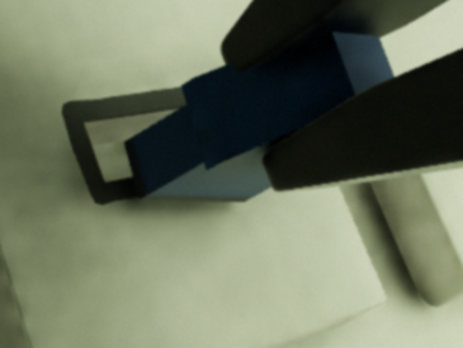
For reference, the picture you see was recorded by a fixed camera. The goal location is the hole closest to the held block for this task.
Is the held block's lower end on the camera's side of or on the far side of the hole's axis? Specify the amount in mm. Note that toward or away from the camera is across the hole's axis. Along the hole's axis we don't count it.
2.9 mm to the camera's side

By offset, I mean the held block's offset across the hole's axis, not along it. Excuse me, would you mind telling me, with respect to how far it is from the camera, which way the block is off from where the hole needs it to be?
Too near the camera

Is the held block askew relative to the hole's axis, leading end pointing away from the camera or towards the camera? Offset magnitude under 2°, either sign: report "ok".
Towards

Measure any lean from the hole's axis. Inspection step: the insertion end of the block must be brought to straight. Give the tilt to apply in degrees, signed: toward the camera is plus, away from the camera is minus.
-11°

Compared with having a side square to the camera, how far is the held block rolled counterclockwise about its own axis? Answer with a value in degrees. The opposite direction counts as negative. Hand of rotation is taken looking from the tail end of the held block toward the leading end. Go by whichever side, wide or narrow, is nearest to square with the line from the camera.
-20

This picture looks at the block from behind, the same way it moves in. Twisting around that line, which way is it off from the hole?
Clockwise.

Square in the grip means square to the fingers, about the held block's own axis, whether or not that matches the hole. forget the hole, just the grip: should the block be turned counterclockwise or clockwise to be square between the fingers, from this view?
counterclockwise

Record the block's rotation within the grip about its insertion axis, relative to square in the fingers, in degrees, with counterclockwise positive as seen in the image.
-5°
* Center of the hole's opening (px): [160, 139]
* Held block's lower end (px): [186, 173]
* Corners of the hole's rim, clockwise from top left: [82, 119], [211, 101], [233, 158], [104, 183]
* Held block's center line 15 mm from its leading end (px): [289, 114]
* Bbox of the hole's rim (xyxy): [82, 101, 233, 183]
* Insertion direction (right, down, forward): [-0.63, 0.55, 0.56]
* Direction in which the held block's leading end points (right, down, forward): [-0.77, 0.51, 0.39]
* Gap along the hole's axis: 3.2 mm
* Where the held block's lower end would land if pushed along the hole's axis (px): [170, 185]
